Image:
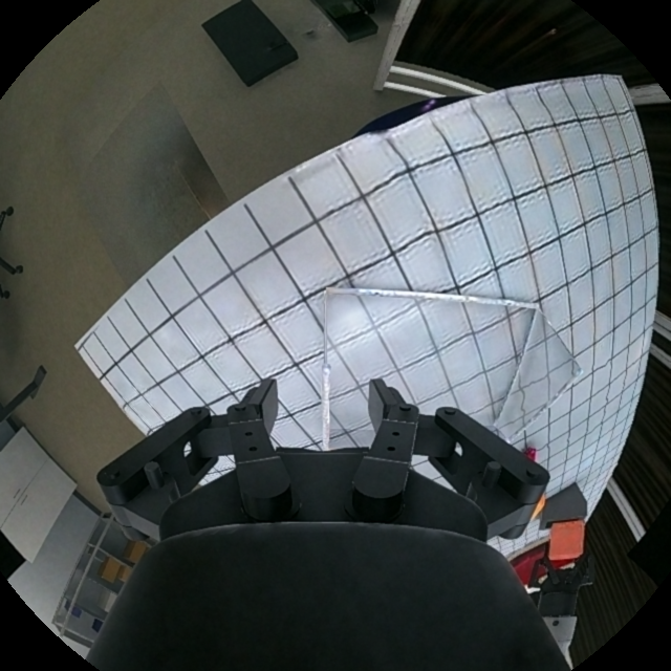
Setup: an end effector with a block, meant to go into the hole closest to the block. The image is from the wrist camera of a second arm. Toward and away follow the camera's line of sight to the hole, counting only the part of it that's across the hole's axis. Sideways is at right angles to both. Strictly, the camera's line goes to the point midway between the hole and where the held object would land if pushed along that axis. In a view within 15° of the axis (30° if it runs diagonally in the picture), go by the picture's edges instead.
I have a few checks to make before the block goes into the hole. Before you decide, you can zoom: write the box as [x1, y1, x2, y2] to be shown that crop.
[520, 470, 630, 580]
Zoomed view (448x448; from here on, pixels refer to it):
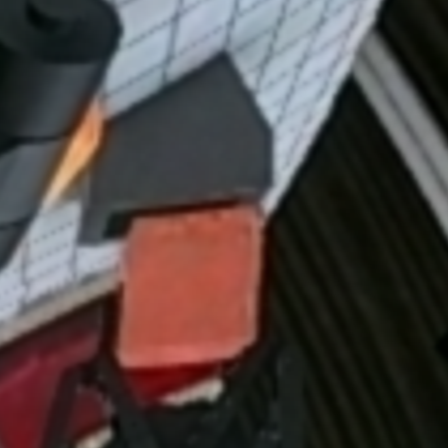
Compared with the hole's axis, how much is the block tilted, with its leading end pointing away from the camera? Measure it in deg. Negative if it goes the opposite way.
+0.2
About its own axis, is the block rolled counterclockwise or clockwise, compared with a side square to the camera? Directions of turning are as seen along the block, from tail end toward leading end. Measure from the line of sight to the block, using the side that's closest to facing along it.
clockwise
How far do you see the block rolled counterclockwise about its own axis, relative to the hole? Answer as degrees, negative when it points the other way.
+0.9
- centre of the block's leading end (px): x=190, y=226
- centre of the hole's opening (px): x=168, y=220
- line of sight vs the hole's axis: 77.7°
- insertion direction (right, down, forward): [0.36, -0.65, 0.66]
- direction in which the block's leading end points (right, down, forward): [0.36, -0.65, 0.67]
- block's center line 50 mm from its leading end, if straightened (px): x=183, y=319
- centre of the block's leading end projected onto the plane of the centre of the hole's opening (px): x=191, y=216
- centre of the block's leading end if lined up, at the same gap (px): x=167, y=230
